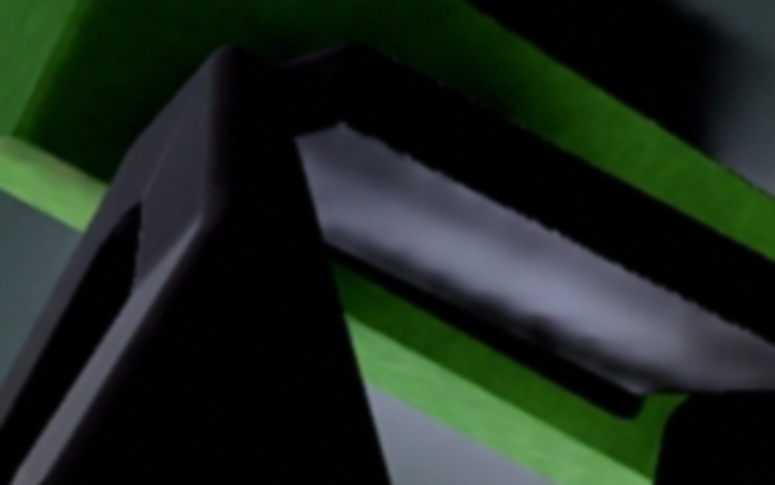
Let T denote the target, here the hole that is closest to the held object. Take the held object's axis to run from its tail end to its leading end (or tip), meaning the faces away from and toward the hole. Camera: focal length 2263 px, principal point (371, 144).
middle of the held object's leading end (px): (415, 253)
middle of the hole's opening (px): (422, 253)
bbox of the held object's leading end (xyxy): [142, 93, 660, 398]
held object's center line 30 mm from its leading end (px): (612, 228)
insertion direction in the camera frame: [-0.48, 0.02, 0.88]
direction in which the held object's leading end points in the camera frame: [-0.46, 0.10, 0.88]
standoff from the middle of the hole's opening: 2.7 mm
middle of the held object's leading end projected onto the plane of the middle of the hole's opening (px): (400, 252)
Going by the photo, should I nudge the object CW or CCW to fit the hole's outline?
Nudge it 2° CW.
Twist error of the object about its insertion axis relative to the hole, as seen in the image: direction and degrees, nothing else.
counterclockwise 2°
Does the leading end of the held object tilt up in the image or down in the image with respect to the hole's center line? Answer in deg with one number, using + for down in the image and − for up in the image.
5
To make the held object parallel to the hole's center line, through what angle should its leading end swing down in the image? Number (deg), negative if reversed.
-5
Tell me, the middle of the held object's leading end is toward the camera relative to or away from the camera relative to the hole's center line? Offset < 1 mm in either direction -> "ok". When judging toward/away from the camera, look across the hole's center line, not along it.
toward
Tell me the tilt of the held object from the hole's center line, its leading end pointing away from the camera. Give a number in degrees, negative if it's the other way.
1
